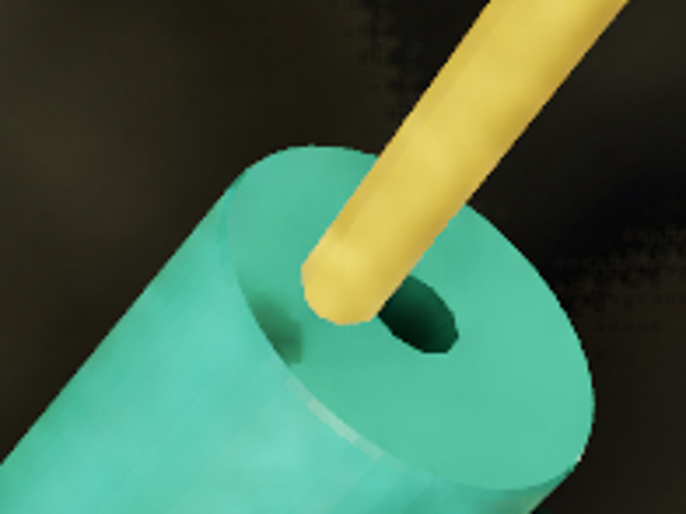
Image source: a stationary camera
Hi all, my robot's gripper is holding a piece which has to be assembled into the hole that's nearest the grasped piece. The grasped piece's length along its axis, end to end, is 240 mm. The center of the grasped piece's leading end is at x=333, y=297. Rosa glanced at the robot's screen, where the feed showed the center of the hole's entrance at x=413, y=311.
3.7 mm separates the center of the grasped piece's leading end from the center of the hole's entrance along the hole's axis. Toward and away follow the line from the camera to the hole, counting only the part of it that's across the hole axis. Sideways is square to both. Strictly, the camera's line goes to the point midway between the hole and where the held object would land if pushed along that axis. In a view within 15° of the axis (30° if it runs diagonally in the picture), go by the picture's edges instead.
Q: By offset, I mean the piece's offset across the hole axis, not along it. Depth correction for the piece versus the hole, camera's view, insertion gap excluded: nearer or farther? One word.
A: farther
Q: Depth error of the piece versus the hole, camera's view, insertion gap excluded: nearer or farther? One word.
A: nearer
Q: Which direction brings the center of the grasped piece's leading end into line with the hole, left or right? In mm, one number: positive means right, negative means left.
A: 3.7
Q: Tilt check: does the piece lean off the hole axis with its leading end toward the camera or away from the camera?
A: Away
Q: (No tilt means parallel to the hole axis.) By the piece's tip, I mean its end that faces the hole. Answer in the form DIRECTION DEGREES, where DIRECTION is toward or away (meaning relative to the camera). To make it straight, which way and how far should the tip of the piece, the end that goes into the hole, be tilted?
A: toward 9
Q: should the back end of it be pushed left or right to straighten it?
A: right
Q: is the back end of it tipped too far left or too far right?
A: left
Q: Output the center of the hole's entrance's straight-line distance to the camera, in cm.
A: 17.8 cm
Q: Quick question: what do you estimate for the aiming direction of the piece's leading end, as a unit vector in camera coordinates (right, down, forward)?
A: [-0.34, 0.58, 0.74]
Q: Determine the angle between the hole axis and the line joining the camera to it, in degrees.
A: 55°
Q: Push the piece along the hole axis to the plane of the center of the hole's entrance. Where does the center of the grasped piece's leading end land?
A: x=296, y=340
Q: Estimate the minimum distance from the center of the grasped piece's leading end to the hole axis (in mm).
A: 10.1 mm
